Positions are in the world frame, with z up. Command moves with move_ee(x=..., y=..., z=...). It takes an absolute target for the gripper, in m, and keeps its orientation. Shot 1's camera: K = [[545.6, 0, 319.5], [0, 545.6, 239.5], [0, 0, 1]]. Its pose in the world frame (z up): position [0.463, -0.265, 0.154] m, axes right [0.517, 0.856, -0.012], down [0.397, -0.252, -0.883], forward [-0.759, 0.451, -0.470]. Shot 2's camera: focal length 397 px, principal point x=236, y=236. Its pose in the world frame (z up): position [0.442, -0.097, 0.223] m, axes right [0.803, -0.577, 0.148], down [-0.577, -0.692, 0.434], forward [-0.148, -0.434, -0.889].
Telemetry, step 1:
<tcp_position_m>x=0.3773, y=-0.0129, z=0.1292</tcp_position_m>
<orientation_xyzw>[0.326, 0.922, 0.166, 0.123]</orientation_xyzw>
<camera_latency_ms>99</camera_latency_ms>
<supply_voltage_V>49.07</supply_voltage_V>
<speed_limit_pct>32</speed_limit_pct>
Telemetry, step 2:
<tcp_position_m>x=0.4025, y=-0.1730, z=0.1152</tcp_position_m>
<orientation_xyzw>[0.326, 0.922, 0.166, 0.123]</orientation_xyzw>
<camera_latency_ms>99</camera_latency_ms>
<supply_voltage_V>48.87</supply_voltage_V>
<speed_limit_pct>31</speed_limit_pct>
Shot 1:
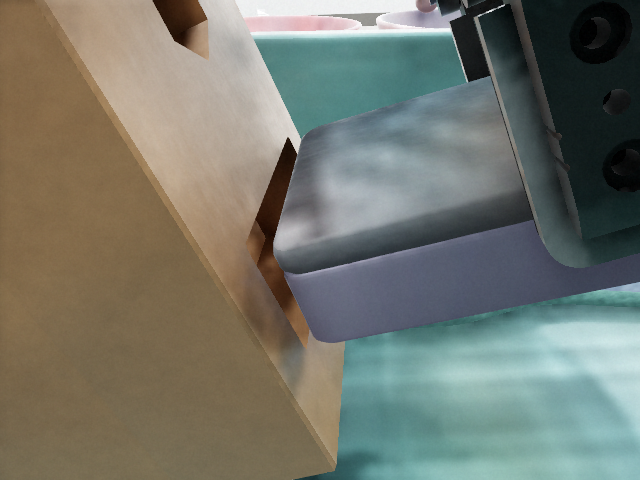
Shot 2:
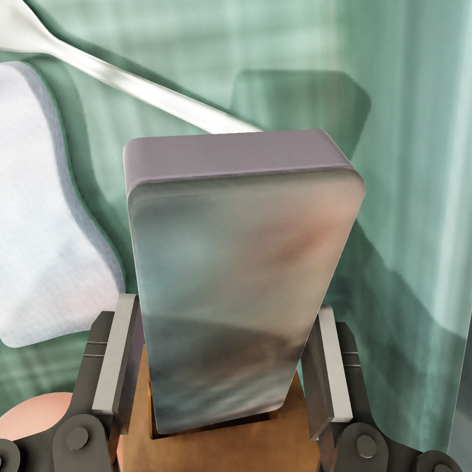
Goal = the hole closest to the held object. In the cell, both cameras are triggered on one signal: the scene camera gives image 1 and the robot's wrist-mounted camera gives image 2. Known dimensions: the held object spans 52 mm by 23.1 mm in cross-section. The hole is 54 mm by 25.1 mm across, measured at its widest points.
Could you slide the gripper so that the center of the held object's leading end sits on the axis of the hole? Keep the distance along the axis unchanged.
move_ee(x=0.4012, y=-0.1719, z=0.1149)
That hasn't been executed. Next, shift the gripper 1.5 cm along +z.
move_ee(x=0.4025, y=-0.1730, z=0.1302)
